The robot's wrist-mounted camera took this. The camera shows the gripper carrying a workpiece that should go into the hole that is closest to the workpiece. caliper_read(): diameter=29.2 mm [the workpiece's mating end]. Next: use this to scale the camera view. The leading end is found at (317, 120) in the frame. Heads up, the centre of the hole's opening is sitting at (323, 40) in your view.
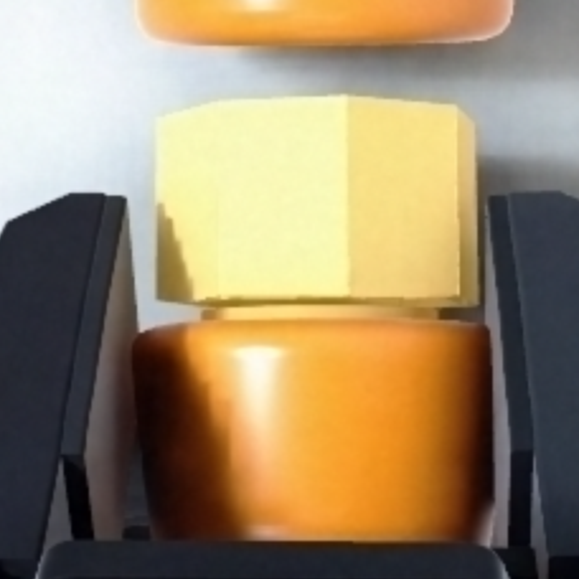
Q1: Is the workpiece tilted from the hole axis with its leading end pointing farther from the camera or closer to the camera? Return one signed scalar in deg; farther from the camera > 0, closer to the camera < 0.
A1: 12

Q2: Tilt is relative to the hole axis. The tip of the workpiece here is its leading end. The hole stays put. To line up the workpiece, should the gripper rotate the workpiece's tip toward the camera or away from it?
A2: Rotate the tip 12° toward the camera.

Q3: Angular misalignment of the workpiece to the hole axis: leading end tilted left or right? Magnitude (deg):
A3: 0°

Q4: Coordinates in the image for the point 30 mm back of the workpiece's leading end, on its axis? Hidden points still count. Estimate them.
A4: (319, 431)

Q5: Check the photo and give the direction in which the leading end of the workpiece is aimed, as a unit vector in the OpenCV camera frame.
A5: [0.00, -0.99, 0.14]

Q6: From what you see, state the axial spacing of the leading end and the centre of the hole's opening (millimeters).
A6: 7.8 mm

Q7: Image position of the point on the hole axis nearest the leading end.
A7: (324, 120)

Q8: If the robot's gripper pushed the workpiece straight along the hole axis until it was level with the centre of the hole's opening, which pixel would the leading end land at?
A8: (316, 40)
